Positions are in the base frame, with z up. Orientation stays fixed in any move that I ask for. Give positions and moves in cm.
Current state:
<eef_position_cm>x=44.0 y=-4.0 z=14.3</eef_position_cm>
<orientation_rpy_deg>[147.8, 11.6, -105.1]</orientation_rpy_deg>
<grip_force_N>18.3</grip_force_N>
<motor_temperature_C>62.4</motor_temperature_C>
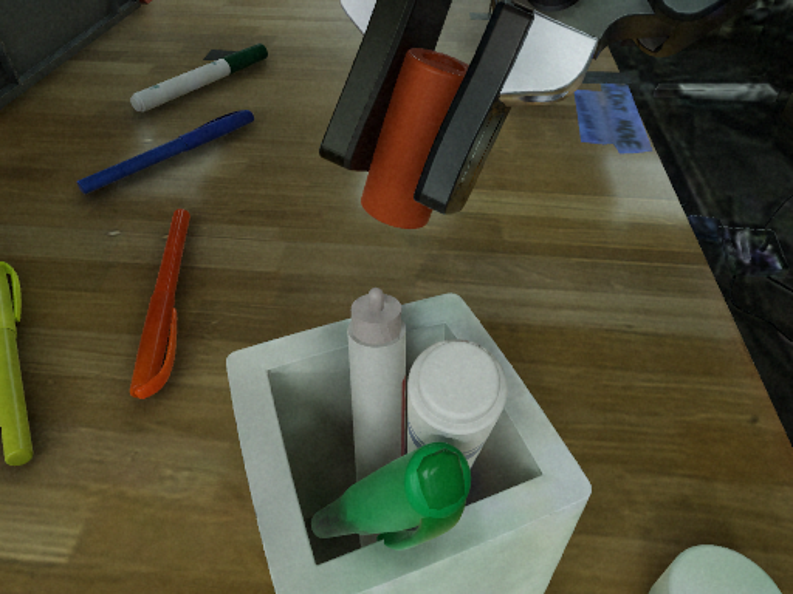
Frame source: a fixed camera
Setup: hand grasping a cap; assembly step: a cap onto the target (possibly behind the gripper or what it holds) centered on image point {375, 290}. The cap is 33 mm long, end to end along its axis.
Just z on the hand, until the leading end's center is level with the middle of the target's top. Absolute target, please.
x=44.0 y=-4.0 z=12.6
